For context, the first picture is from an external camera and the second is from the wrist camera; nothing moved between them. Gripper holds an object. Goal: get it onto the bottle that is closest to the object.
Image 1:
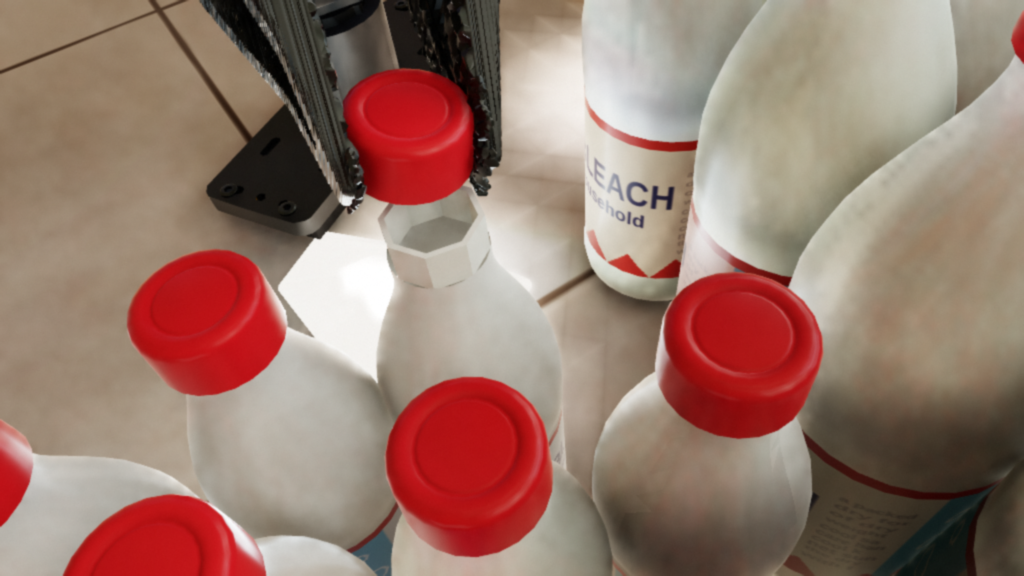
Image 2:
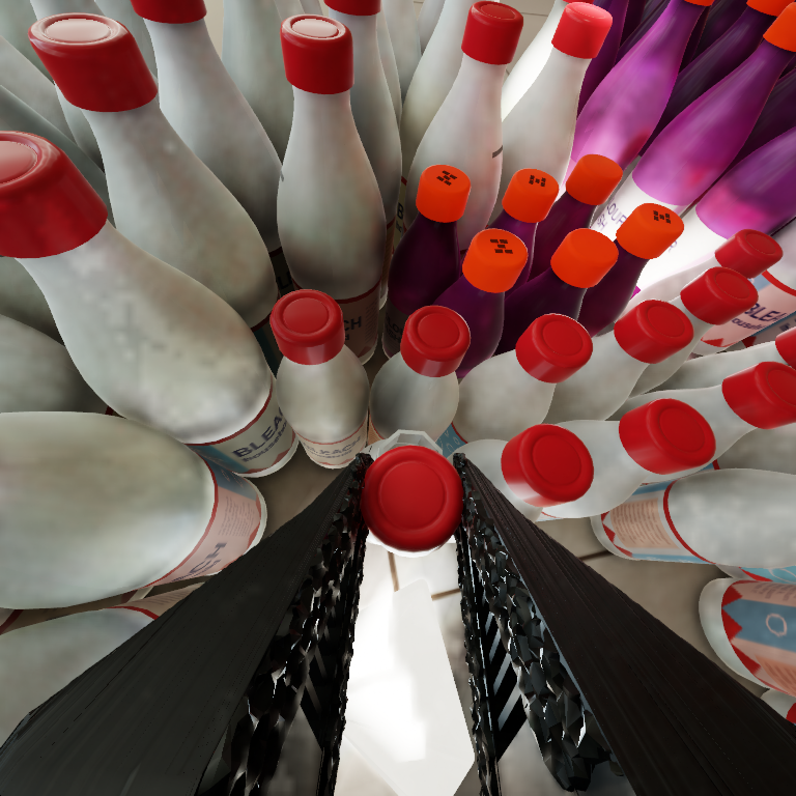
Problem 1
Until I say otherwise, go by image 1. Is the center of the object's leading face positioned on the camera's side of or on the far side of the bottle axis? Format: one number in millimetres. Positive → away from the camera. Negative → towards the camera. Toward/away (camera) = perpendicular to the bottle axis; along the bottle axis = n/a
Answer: 14.5
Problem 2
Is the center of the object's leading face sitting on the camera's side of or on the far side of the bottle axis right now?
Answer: Far side
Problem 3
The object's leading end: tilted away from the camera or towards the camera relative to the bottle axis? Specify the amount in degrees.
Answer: Away, 4°
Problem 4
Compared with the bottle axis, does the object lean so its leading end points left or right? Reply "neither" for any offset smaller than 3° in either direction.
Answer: Left
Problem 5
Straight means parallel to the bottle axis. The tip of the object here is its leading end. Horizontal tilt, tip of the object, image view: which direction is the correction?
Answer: Right
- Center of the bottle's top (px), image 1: (430, 216)
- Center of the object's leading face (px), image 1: (409, 157)
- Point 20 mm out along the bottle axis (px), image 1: (413, 148)
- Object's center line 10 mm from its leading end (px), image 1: (407, 123)
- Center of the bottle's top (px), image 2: (410, 461)
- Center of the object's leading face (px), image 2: (411, 503)
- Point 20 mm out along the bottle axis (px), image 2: (421, 444)
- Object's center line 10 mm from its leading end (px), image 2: (411, 496)
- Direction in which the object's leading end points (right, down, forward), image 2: [0.03, 0.50, 0.86]
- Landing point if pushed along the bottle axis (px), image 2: (409, 505)
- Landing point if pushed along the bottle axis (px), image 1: (414, 175)
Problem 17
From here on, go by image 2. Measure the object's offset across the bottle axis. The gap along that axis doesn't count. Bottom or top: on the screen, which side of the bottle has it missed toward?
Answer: bottom
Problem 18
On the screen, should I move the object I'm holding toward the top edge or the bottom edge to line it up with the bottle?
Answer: top
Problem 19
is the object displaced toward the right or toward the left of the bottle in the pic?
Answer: toward the left
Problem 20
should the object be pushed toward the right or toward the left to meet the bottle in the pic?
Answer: toward the right
